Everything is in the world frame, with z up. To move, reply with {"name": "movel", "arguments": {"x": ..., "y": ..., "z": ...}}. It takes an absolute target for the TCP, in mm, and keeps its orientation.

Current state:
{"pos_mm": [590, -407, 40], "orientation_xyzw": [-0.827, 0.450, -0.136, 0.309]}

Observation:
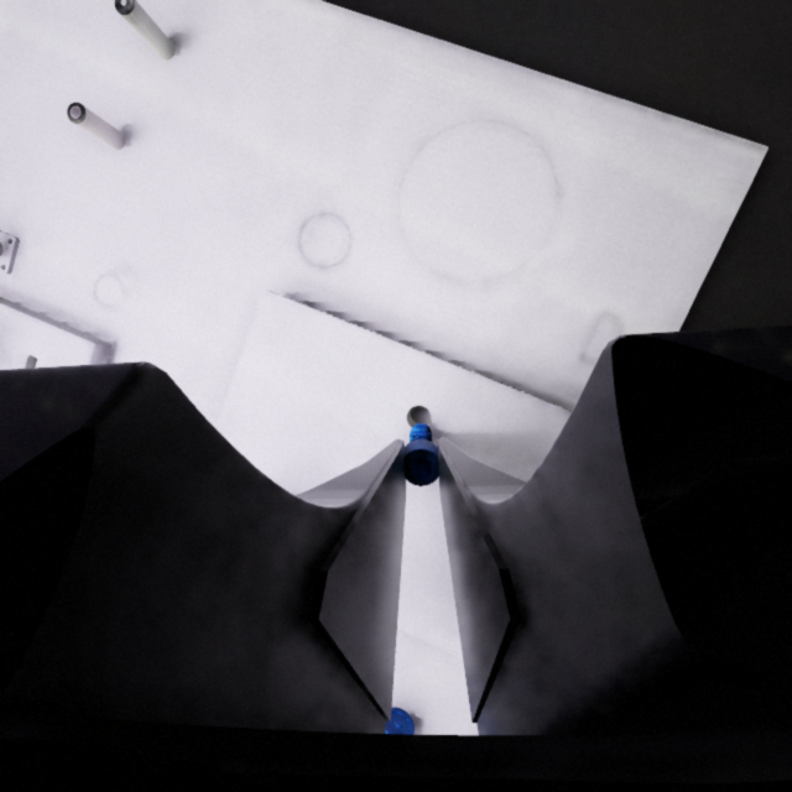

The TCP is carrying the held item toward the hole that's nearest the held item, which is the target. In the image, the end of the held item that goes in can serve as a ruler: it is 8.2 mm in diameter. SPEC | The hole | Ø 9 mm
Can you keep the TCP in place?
{"name": "movel", "arguments": {"x": 590, "y": -407, "z": 40}}
